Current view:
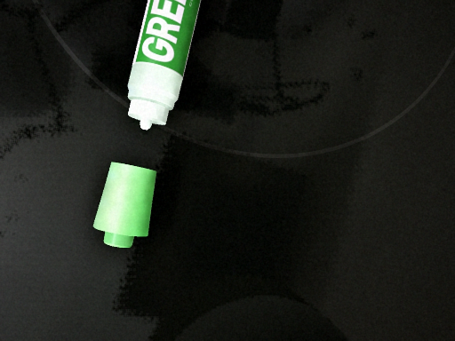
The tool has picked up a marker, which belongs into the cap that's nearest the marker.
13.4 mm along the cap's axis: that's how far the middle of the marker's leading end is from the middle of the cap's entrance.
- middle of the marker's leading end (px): (144, 129)
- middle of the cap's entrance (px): (134, 166)
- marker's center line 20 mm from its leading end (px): (157, 74)
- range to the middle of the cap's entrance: 14.2 cm
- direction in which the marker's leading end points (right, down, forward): [-0.21, 0.97, -0.07]
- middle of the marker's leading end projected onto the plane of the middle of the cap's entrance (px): (136, 167)
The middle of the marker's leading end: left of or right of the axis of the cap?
right
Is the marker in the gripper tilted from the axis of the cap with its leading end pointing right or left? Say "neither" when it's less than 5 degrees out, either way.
neither
